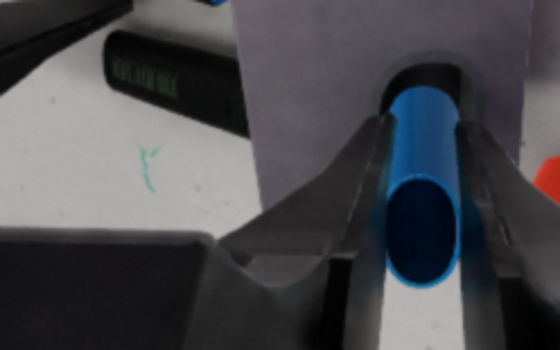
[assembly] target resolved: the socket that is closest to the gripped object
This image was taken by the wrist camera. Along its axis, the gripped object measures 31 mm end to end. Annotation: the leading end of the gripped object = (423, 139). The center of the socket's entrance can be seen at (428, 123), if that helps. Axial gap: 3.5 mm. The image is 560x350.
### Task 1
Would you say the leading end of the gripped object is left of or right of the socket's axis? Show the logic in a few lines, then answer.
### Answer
Leading end at (423, 139), socket at (428, 123)
Gap along the axis ≈ 3.5 mm
Pushed straight in, it lands at (421, 129)
Its miss has a component of 8.5 px left
Scale that way ≈ 4.45 px/mm
Offset = 8.5 / 4.45 = 1.9 mm
=> Left
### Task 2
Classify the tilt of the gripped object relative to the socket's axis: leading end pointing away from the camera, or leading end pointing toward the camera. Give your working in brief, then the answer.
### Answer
Leading end at (423, 139)
30 mm back along its center line: (420, 231)
If it were straight, that would be at (451, 244)
The difference has a component of 18.4 px toward the camera
At about 3.77 px/mm, that's 18.4 / 3.77 = 4.9 mm
Its back end leans asin(4.9 / 30) = 9° that way, so its leading end points away from the camera
=> Away
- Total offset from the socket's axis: 2.3 mm
